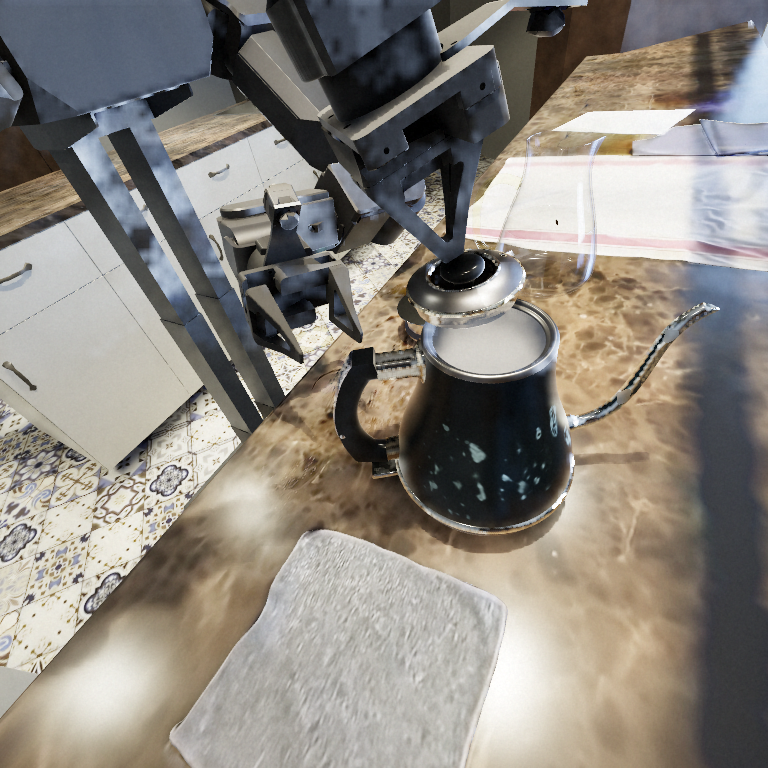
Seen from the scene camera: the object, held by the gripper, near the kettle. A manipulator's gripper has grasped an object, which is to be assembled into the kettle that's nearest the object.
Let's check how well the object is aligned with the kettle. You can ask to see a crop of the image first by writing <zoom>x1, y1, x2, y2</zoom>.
<zoom>350, 190, 640, 480</zoom>
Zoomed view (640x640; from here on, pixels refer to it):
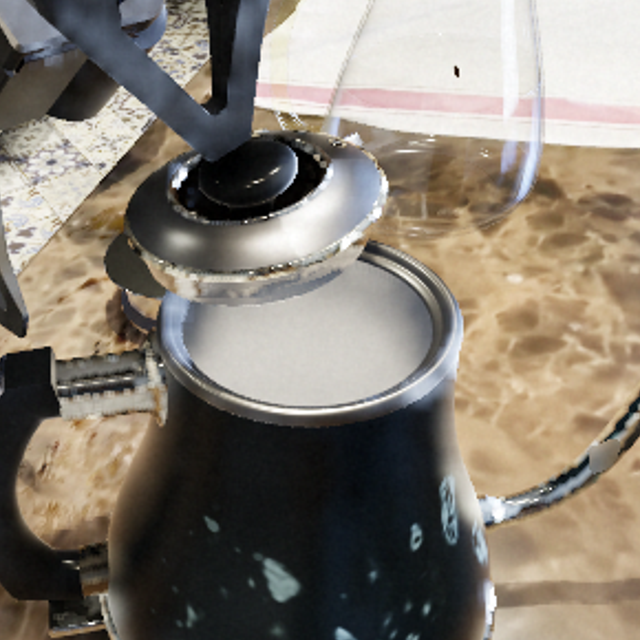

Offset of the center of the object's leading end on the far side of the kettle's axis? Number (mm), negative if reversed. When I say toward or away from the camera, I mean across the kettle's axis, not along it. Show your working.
Lower end at [254, 237], kettle at [303, 311]
Gap along the axis ≈ 12.9 mm
Pushed straight in, it lands at [254, 271]
Its miss has a component of 40.3 px away from the camera
Scale that way ≈ 1.9 px/mm
Offset = 40.3 / 1.9 = 21.2 mm
=> 21.2

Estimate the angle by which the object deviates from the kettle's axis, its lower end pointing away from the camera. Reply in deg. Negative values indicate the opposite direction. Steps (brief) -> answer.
If it were straight, the object would be seen about 57° from end-on
It's seen about 56° from end-on
Its upper end leans 57 - 56 = 1° toward the camera, so its lower end points away from the camera
=> 1

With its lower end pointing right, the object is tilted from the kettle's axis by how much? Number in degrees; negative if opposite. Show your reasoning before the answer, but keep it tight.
Lower end at [254, 237]
20 mm back along its center line: [248, 182]
If it were straight, that would be at [255, 181]
The difference has a component of 6.7 px left
At about 3.36 px/mm, that's 6.7 / 3.36 = 2.0 mm
Its upper end leans asin(2.0 / 20) = 6° that way, so its lower end points right
=> 6
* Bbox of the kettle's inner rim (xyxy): [168, 234, 450, 406]
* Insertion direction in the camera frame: [0.14, 0.70, 0.70]
